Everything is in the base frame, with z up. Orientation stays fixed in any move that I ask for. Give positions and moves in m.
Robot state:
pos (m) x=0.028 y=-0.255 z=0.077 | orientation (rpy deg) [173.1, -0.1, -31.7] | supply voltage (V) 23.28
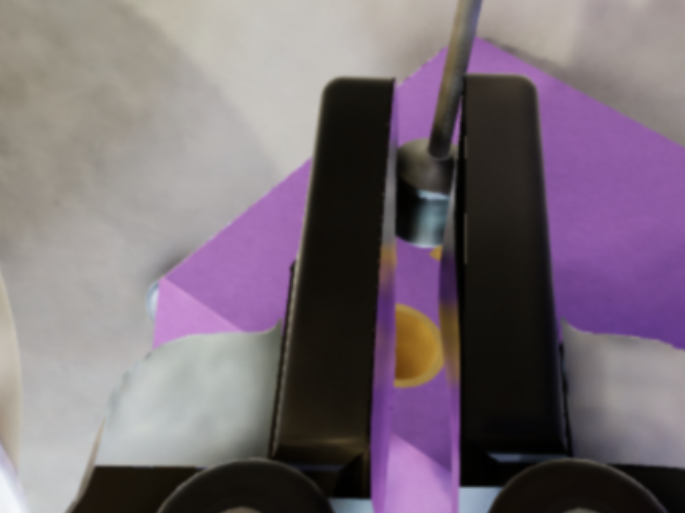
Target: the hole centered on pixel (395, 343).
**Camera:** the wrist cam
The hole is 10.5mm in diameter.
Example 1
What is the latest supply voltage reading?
23.28 V
